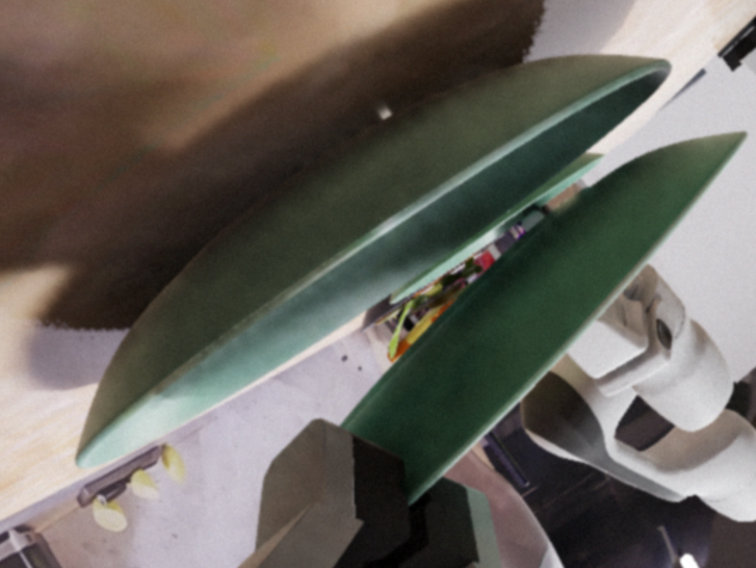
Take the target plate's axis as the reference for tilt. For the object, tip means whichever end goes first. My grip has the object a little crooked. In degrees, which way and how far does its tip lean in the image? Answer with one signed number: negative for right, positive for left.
11°
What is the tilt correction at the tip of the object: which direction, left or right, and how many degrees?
Right, 11°
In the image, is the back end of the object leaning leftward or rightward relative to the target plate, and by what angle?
Rightward, 11°
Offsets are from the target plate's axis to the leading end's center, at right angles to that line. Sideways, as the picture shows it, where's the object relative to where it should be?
Too far right
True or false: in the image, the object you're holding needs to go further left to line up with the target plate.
True
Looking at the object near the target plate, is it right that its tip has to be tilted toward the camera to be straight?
Yes
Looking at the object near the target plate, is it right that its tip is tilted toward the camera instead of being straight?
No
